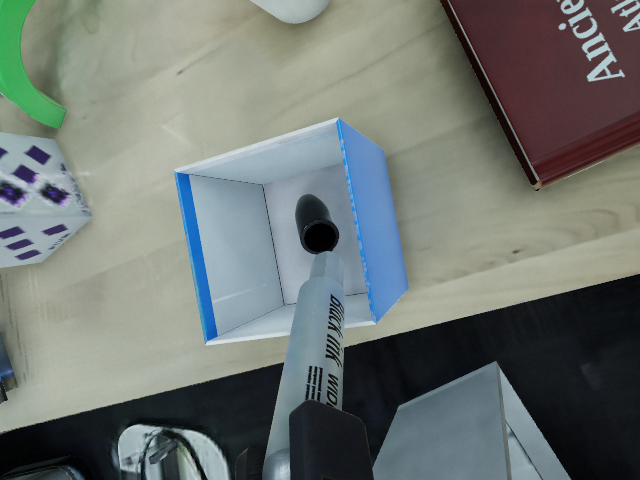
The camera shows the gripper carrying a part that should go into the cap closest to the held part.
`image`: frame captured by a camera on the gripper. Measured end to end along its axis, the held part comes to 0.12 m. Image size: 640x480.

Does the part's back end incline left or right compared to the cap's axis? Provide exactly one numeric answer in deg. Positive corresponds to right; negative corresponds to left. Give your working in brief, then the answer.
Leading end at (328, 264)
50 mm back along its center line: (320, 329)
If it were straight, that would be at (349, 328)
The difference has a component of 27.5 px left
At about 2.51 px/mm, that's 27.5 / 2.51 = 11.0 mm
Its back end leans asin(11.0 / 50) = 13° that way, so its leading end points right
Answer: -13
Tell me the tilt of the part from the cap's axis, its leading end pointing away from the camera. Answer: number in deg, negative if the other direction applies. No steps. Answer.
4
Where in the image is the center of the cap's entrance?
(320, 237)
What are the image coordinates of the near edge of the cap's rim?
(315, 224)
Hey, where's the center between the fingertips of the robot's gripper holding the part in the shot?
(301, 439)
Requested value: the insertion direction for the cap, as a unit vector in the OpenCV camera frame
[-0.16, -0.46, 0.88]
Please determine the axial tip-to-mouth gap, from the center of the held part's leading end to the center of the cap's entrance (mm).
26.7 mm
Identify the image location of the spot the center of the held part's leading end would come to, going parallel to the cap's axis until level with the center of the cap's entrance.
(319, 240)
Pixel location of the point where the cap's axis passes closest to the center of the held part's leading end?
(328, 261)
